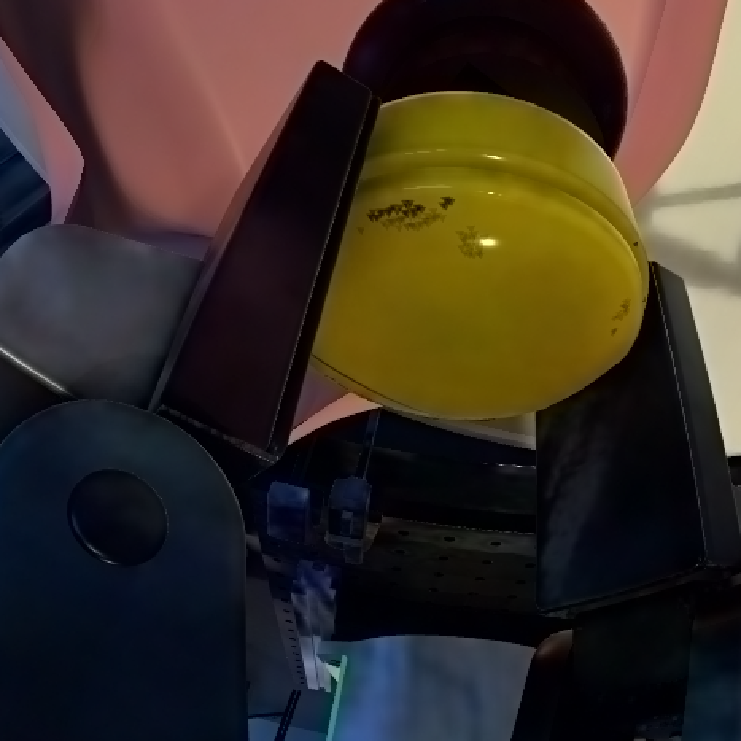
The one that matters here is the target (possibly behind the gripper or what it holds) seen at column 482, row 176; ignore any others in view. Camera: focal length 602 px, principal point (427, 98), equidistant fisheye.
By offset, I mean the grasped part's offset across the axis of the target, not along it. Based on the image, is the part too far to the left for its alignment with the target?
Yes

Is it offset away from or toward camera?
Away

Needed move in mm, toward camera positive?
5.2 mm

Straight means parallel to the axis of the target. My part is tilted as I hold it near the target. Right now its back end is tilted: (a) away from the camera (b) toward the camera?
a

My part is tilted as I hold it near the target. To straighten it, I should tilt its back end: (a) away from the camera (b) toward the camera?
b
